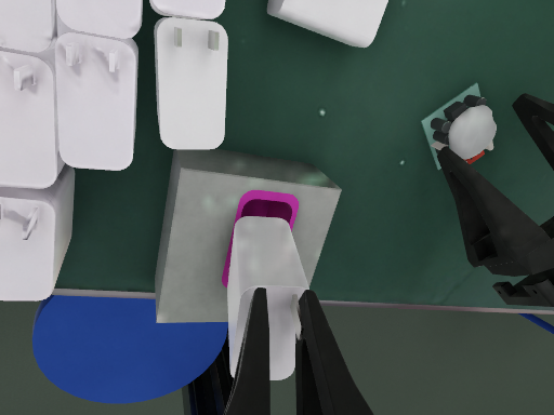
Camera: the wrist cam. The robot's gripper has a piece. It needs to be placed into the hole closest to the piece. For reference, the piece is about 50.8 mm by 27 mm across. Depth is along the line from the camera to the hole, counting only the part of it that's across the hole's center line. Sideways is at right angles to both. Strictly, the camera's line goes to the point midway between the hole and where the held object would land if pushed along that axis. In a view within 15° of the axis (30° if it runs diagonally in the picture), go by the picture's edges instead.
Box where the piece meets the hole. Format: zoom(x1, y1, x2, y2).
zoom(100, 135, 380, 415)
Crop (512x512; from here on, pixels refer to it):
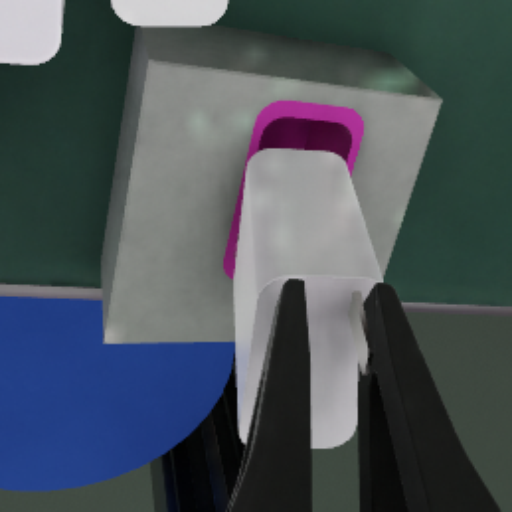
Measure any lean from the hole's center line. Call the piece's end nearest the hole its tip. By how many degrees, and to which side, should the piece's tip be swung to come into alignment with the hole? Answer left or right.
9 degrees, left
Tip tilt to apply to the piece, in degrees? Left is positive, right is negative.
+9°
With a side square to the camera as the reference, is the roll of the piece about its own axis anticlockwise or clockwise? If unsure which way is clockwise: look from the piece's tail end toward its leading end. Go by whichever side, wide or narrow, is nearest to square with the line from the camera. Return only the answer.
Clockwise
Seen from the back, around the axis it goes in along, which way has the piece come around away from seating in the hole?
Counterclockwise
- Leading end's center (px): (288, 228)
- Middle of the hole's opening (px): (292, 198)
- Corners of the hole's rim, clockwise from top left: (266, 114), (357, 124), (315, 271), (230, 269)
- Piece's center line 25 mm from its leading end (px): (297, 288)
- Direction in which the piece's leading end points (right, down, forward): [-0.14, -0.47, 0.87]
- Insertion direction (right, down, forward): [-0.30, -0.43, 0.85]
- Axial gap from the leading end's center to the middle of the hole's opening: 14 mm
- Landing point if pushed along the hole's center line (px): (276, 202)
